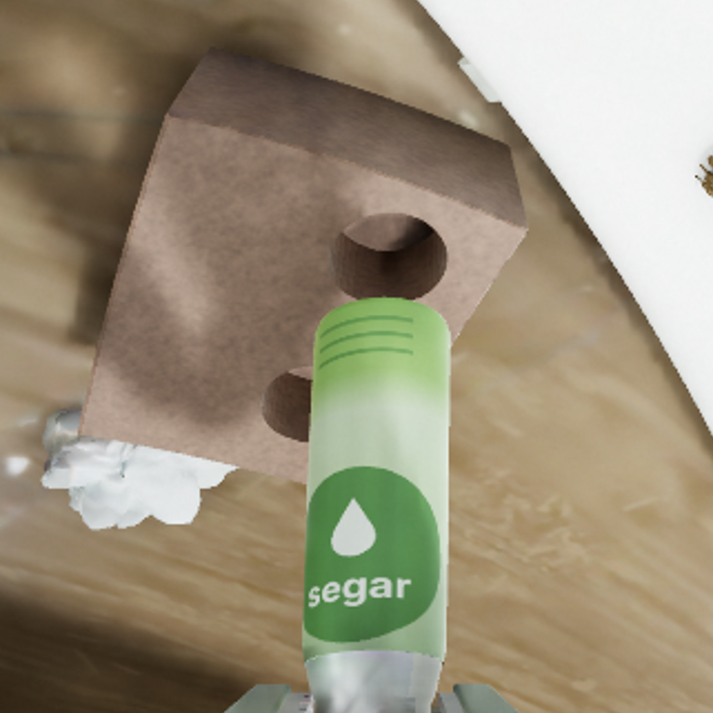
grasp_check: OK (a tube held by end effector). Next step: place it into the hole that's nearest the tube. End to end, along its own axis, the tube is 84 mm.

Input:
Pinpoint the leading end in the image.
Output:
(382,326)

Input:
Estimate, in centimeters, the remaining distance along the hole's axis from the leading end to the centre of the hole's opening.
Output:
3.8 cm

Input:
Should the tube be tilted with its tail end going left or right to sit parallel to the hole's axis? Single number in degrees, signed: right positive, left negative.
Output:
-1.0

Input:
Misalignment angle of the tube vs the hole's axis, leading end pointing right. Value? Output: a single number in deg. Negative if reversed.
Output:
-1.0

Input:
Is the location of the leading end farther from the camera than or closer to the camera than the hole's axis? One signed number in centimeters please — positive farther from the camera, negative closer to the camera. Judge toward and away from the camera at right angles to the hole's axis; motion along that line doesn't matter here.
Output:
-0.9

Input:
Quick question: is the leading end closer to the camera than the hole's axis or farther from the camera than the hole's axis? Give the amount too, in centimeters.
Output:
closer, 0.9 cm

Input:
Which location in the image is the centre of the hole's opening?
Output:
(387,260)

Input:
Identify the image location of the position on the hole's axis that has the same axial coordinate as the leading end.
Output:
(384,372)

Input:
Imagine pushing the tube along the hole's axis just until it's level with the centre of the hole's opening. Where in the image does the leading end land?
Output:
(386,220)

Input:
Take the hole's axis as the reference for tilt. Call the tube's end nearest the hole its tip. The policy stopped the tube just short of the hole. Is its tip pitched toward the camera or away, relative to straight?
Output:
Its tip is pitched toward the camera.

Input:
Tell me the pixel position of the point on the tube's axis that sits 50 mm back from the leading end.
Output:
(380,643)
